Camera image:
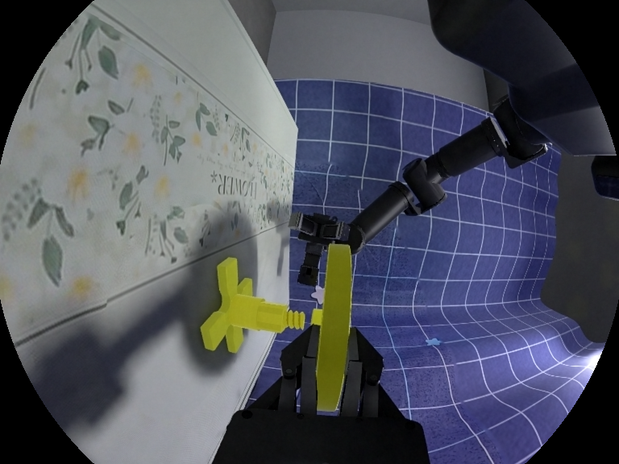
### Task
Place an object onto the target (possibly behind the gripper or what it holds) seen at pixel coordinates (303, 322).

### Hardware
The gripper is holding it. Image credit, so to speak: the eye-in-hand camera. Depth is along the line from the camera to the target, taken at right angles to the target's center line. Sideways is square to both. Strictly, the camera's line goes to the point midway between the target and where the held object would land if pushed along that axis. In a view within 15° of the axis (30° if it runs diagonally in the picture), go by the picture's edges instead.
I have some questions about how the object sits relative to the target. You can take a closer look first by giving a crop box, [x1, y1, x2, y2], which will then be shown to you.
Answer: [260, 300, 360, 400]
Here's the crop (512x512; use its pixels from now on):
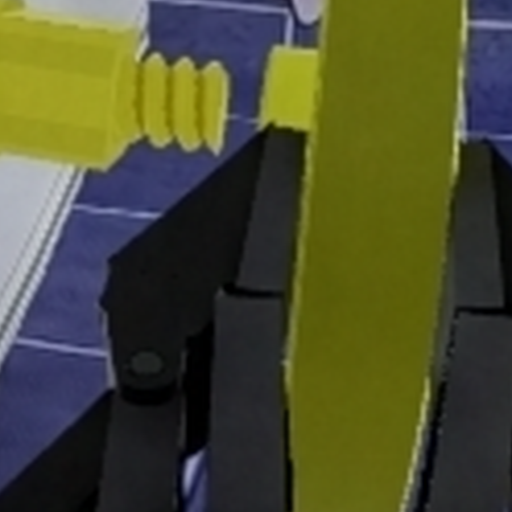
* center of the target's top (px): (222, 114)
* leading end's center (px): (264, 133)
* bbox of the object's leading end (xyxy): [252, 46, 274, 221]
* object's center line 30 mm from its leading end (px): (397, 144)
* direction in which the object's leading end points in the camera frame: [-0.99, -0.06, 0.11]
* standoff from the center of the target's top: 10 mm
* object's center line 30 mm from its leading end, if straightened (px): (396, 146)
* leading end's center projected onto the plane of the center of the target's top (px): (219, 128)

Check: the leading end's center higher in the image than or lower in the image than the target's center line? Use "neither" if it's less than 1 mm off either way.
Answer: lower

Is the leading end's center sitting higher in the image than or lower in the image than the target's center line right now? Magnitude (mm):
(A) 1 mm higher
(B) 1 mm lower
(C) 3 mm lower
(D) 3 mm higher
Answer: C
